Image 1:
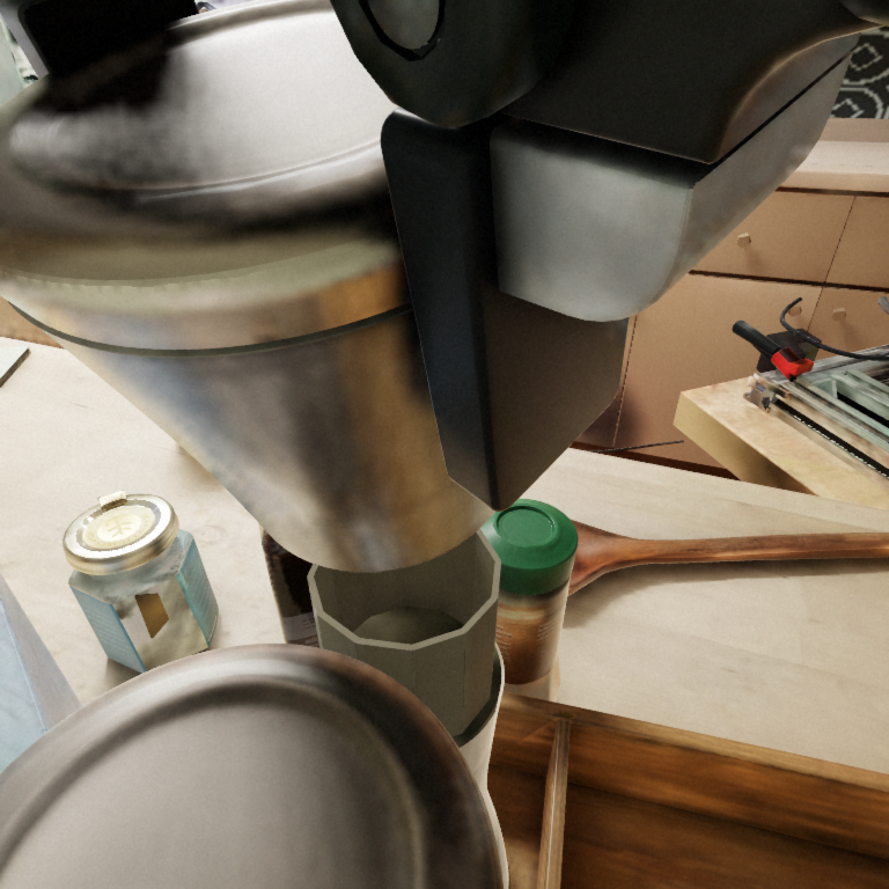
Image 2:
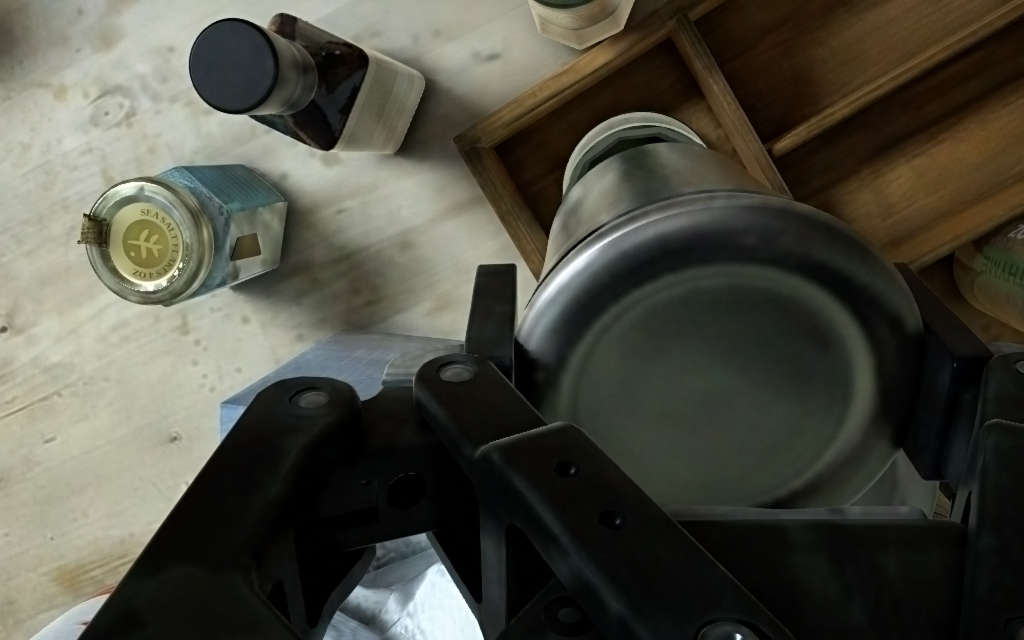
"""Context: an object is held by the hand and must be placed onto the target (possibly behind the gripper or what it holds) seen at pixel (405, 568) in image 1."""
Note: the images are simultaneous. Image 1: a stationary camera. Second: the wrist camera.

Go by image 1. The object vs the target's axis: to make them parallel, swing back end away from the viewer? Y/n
yes
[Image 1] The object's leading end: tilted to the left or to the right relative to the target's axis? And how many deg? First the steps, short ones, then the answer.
Leading end at [383, 451]
50 mm back along its center line: [297, 179]
If it were straight, that would be at [361, 139]
The difference has a component of 60.7 px to the left
At about 8.22 px/mm, that's 60.7 / 8.22 = 7.4 mm
Its back end leans asin(7.4 / 50) = 9° that way, so its leading end points to the right
So: right, 9°
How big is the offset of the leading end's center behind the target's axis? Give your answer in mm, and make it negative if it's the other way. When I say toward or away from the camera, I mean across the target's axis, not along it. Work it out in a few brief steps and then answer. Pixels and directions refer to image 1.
Leading end at [383, 451], target at [405, 568]
Gap along the axis ≈ 36.1 mm
Pushed straight on, it lands at [392, 590]
Its miss has a component of 20.6 px toward the viewer
Scale that way ≈ 3.43 px/mm
Offset = 20.6 / 3.43 = 6.0 mm
So: -6.0
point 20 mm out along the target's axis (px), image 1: [402, 498]
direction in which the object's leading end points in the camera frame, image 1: [0.12, 0.63, 0.77]
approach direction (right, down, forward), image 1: [0.00, 0.83, 0.56]
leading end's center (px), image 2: [661, 252]
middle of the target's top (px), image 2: [646, 213]
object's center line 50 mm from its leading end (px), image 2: [703, 367]
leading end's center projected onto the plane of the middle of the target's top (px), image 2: [656, 237]
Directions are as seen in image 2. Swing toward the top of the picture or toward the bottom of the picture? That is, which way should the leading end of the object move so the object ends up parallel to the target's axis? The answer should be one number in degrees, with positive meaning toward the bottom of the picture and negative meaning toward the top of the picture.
16
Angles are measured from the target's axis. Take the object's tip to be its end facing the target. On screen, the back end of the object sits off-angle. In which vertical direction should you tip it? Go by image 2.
Up
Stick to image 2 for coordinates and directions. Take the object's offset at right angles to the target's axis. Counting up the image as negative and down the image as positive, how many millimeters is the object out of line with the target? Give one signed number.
+6.2 mm
